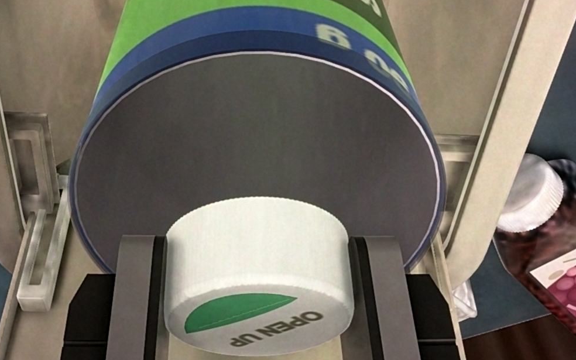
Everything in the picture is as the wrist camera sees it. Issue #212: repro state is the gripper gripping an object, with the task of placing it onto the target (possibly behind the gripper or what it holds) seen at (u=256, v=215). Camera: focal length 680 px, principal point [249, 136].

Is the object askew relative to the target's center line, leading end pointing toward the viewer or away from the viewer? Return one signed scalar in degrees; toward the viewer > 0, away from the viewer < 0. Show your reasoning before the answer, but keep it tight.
Leading end at [256, 245]
10 mm back along its center line: [258, 300]
If it were straight, that would be at [256, 291]
The difference has a component of 11.0 px away from the viewer
At about 4.14 px/mm, that's 11.0 / 4.14 = 2.7 mm
Its rear end leans asin(2.7 / 10) = 16° that way, so its leading end points toward the viewer
Answer: 16

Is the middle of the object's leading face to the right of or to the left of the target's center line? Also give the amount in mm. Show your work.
Leading end at [256, 245], target at [256, 215]
Gap along the axis ≈ 7.4 mm
Pushed straight on, it lands at [255, 214]
Its miss has a component of 1.1 px to the left
Scale that way ≈ 5.6 px/mm
Offset = 1.1 / 5.6 = 0.2 mm
Answer: left, 0.2 mm

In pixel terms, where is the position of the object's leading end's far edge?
[256, 285]

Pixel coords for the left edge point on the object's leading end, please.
[165, 247]

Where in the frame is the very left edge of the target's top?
[68, 218]

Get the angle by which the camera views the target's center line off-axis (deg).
44°

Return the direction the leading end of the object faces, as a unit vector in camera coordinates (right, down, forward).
[-0.02, -0.79, 0.61]
